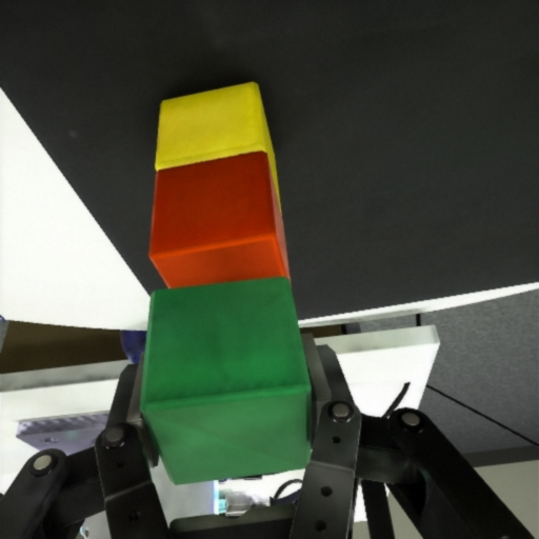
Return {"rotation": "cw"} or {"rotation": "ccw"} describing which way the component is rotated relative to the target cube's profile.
{"rotation": "cw"}

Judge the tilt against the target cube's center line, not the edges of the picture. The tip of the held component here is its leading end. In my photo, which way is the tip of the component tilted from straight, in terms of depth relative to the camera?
Away from the camera
